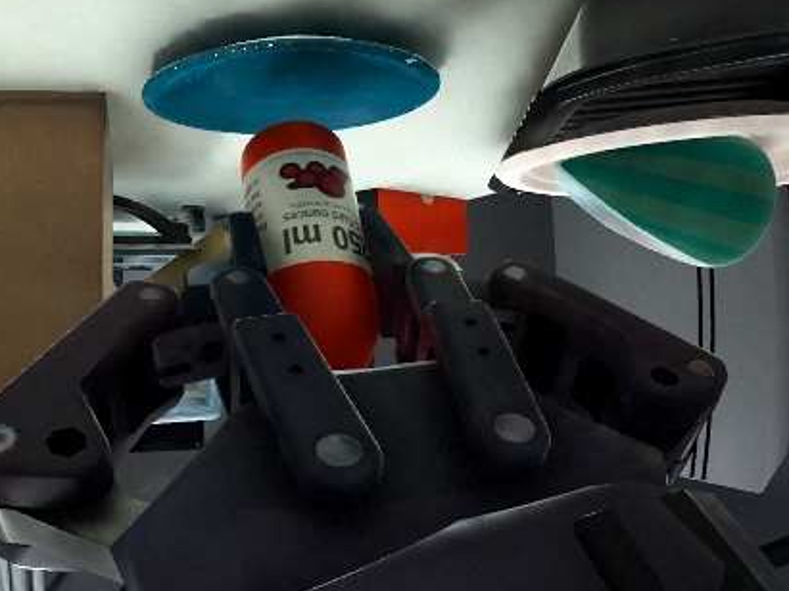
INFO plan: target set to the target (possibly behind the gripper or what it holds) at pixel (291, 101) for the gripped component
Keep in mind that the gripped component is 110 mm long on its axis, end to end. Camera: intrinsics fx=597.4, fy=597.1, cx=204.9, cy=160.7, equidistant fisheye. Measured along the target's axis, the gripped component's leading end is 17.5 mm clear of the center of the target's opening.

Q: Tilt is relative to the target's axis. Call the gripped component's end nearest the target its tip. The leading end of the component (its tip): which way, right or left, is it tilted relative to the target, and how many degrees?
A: Left, 5°
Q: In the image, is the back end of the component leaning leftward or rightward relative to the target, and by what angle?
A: Rightward, 5°
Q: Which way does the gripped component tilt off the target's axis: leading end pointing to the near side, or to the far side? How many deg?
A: Far side, 32°
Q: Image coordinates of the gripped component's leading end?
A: (291, 153)
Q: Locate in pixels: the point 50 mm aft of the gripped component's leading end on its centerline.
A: (311, 286)
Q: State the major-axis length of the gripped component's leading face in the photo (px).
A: 98 px
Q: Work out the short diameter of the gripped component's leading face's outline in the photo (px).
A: 67 px
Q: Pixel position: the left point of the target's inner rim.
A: (160, 108)
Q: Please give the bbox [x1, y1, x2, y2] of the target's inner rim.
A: [157, 52, 425, 132]
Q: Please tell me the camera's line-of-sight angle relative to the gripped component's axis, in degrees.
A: 47°
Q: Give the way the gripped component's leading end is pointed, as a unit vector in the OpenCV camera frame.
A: [-0.01, -0.73, 0.69]
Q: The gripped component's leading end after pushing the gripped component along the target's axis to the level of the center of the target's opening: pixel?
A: (289, 101)
